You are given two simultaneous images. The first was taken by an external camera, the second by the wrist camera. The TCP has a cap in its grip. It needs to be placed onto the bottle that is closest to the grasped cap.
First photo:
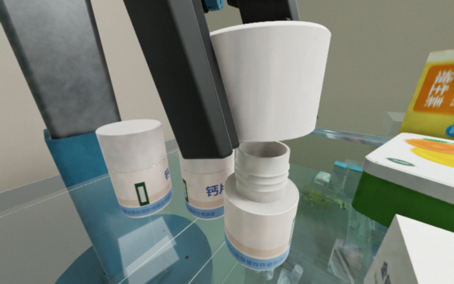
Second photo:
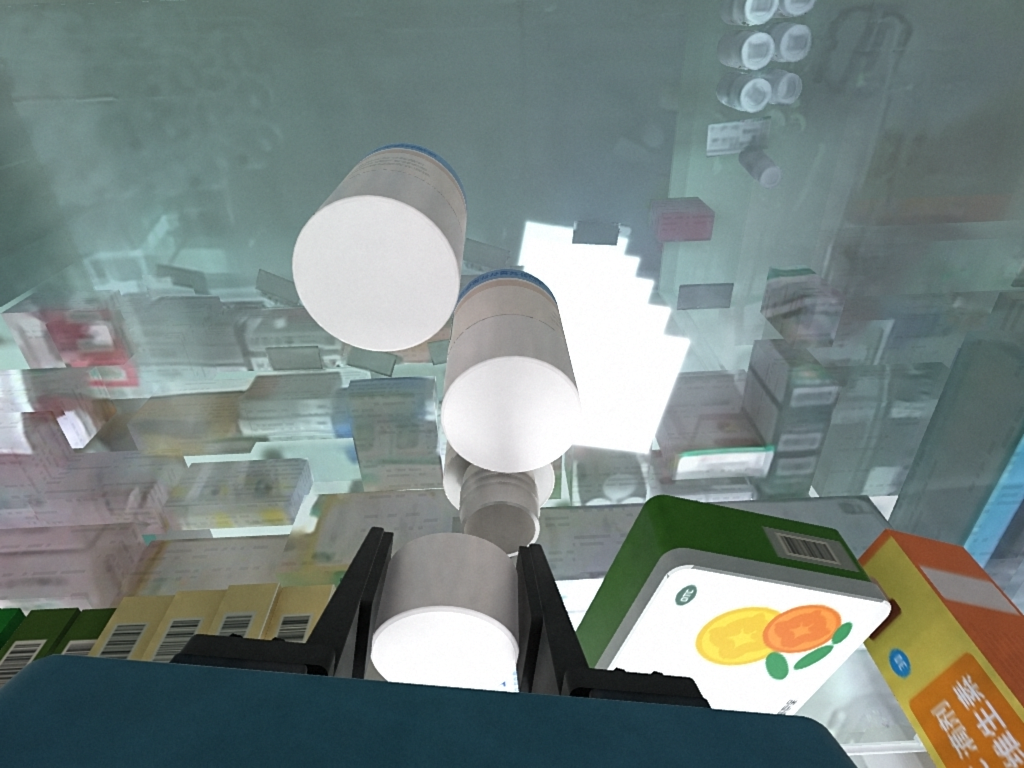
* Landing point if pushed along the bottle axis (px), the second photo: (454, 539)
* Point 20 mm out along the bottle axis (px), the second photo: (500, 579)
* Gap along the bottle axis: 16 mm

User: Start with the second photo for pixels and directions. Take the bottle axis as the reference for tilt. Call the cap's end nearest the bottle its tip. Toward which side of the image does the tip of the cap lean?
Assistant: Right

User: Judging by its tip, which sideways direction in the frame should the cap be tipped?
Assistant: Left
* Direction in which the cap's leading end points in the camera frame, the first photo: [0.04, 0.93, 0.37]

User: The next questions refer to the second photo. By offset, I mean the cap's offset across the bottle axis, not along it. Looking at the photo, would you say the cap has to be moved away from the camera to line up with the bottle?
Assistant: No

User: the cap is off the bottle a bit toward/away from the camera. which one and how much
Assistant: away, 4 mm
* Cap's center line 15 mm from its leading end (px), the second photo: (448, 621)

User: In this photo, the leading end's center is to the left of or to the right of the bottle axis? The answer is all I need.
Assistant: Left

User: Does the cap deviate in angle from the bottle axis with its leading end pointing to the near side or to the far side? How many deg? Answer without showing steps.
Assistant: 1° to the far side
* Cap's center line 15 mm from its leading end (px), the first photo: (256, 80)
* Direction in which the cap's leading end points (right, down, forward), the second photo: [-0.01, -0.52, 0.85]
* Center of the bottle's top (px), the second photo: (499, 530)
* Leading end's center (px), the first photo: (255, 122)
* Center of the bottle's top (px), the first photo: (262, 147)
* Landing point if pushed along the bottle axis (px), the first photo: (253, 160)
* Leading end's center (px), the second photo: (452, 579)

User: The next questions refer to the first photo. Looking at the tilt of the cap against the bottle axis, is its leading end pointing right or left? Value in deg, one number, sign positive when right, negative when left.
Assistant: 1

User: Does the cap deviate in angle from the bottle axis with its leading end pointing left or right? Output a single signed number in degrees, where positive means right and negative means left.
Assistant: 1

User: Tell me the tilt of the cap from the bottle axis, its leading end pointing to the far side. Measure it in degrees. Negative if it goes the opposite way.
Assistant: 1

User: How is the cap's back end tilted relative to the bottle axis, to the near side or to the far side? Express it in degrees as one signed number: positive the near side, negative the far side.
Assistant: 1
